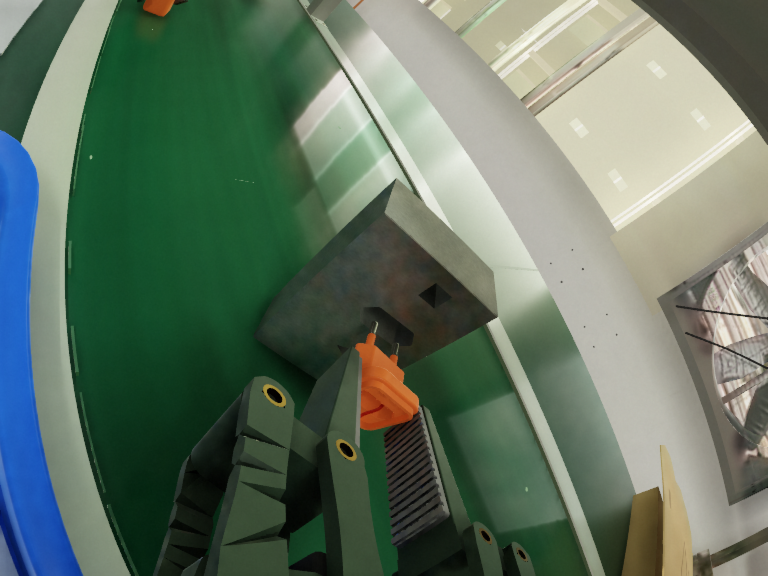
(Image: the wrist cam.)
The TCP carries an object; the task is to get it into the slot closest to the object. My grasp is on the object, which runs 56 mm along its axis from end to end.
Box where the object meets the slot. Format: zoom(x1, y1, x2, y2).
zoom(290, 280, 480, 470)
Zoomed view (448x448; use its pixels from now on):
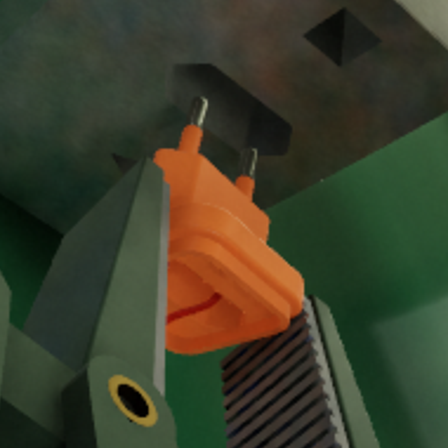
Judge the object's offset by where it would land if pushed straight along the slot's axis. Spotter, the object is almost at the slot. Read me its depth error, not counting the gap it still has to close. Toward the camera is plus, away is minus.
-2.4 mm
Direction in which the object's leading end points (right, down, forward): [0.15, -0.62, 0.77]
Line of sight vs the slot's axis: 47°
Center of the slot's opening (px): (228, 112)
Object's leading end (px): (225, 126)
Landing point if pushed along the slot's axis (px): (227, 119)
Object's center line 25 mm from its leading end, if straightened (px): (205, 219)
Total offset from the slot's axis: 2.4 mm
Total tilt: 2°
